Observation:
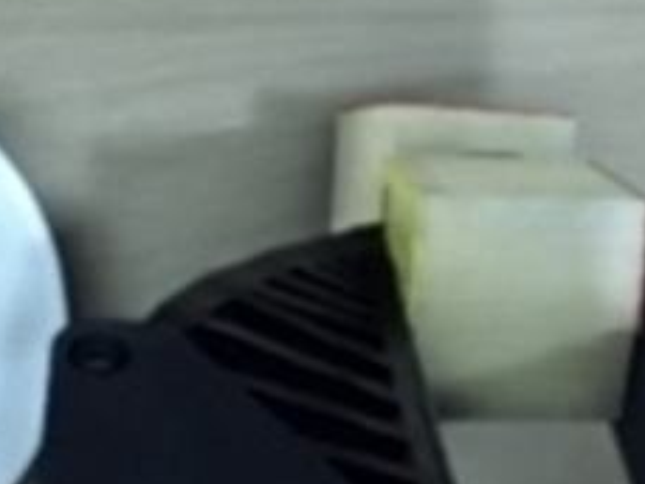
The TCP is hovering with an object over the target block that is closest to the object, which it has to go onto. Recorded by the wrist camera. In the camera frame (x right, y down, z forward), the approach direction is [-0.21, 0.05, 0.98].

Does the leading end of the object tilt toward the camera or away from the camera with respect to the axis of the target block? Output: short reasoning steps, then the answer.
Leading end at (479, 256)
20 mm back along its center line: (512, 293)
If it were straight, that would be at (538, 264)
The difference has a component of 20.8 px toward the camera
At about 6.97 px/mm, that's 20.8 / 6.97 = 3.0 mm
Its tail end leans asin(3.0 / 20) = 9° that way, so its leading end points away from the camera
=> away
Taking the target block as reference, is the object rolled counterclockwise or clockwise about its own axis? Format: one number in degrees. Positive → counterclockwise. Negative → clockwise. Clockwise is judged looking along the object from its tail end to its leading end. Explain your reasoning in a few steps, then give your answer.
Across its leading end, its midline runs from (375, 253) to (580, 258)
Matched to the target block, that would run from (376, 249) to (580, 262)
So it's rolled about 2° counterclockwise
=> 2
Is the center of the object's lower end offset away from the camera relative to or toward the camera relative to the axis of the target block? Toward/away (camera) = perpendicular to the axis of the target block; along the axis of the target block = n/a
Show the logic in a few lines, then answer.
Leading end at (479, 256), target block at (483, 208)
Gap along the axis ≈ 6.4 mm
Pushed straight on, it lands at (463, 254)
Its miss has a component of 15.1 px toward the camera
Scale that way ≈ 6.27 px/mm
Offset = 15.1 / 6.27 = 2.4 mm
=> toward
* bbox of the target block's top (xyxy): [383, 98, 577, 313]
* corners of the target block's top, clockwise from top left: (395, 98), (577, 111), (566, 313), (383, 308)
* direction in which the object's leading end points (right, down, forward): [-0.03, -0.14, 0.99]
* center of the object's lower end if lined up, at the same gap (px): (500, 209)
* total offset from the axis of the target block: 7.4 mm
